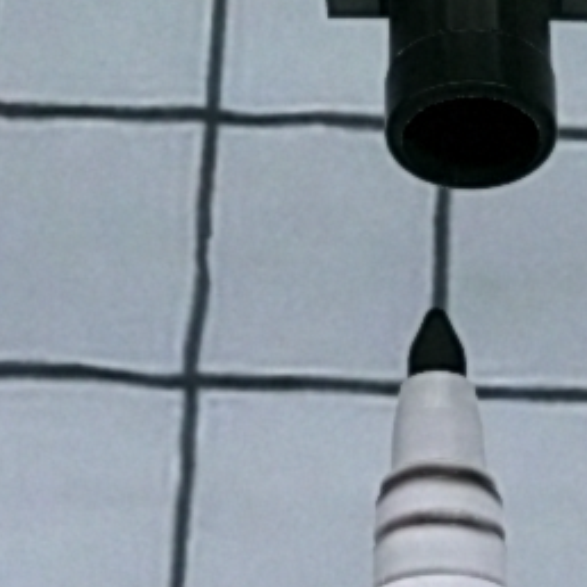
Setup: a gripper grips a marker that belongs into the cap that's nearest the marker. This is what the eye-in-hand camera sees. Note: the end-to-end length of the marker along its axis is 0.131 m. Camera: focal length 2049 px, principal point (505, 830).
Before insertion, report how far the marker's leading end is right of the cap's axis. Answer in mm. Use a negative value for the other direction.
-3.5

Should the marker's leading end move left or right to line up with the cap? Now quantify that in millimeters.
right, 3.5 mm

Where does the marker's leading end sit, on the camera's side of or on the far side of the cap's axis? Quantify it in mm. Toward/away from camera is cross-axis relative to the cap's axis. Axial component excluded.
far side, 3.6 mm

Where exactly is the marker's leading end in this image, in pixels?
(436, 310)

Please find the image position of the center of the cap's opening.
(471, 141)

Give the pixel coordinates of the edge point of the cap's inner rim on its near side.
(471, 97)

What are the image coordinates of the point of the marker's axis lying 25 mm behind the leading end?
(440, 560)

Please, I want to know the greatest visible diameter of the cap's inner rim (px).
138 px

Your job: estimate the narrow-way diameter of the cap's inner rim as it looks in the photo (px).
85 px

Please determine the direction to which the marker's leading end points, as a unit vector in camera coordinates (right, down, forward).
[-0.02, -0.96, 0.28]

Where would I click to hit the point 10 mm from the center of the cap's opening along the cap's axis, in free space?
(472, 234)

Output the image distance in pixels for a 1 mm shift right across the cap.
10.8

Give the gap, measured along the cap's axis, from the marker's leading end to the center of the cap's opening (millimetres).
15.7 mm
